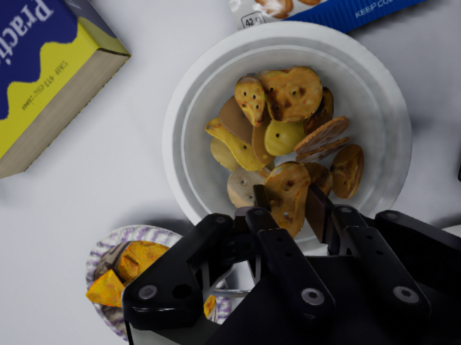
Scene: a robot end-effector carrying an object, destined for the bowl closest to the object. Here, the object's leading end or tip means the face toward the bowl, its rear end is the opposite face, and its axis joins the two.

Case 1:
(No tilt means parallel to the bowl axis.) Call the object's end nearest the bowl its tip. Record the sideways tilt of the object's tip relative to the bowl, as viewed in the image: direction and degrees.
Left, 7°
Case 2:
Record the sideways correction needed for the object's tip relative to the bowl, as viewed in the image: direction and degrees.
Right, 7°
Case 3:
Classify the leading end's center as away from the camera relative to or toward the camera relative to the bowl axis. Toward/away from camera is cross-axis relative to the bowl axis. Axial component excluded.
Away
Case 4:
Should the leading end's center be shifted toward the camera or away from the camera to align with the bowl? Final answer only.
Toward
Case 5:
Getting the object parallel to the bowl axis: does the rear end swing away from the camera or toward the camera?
Toward
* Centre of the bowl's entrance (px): (275, 158)
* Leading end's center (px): (282, 202)
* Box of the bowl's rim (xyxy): [171, 37, 397, 255]
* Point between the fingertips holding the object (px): (282, 196)
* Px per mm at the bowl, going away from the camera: 1.5
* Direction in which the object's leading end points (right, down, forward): [0.09, -0.37, 0.93]
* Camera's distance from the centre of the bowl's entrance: 17.0 cm
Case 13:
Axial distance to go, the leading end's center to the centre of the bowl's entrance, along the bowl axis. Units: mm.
Hard to tell when looking along the axis: roughly 0 to 15 mm. A look from the side would settle it.
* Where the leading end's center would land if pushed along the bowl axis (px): (282, 199)
